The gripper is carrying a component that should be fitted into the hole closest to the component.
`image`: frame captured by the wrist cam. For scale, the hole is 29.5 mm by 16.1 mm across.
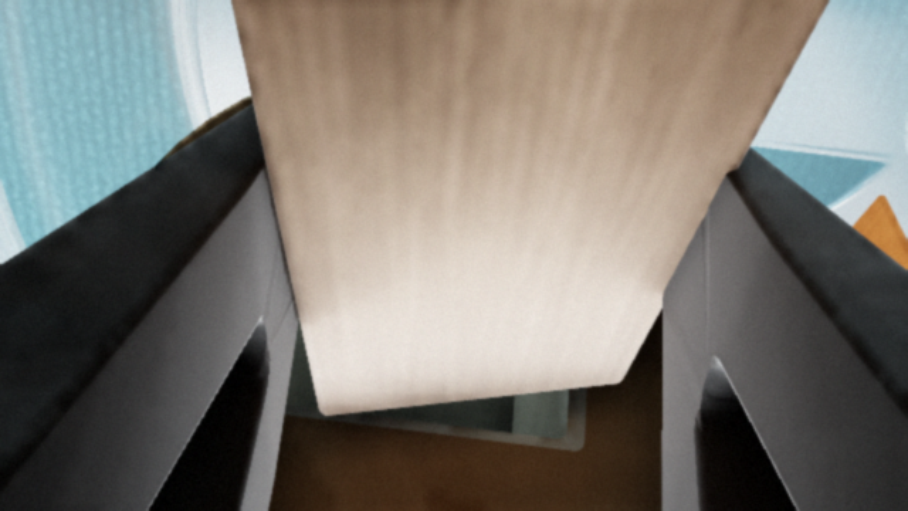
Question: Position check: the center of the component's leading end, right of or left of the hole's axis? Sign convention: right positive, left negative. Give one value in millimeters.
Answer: 4
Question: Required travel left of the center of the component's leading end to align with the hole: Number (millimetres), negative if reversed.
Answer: 4
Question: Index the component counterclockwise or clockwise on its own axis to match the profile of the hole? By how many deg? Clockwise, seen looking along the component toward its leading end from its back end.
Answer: clockwise, 12°
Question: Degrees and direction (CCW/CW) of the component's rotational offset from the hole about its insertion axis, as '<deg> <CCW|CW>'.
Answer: 12 CCW
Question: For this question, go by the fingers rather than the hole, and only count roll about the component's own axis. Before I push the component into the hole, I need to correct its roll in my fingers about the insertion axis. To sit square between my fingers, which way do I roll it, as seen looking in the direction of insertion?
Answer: Clockwise
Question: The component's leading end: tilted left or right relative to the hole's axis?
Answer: right
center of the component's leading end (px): [463, 329]
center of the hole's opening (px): [419, 338]
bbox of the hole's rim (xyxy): [250, 240, 573, 440]
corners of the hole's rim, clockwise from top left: [277, 240], [573, 282], [566, 440], [250, 399]
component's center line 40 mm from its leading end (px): [498, 73]
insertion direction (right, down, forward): [-0.14, 0.41, 0.90]
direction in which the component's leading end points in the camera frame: [-0.04, 0.44, 0.90]
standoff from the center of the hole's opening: 5 mm
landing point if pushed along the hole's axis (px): [456, 345]
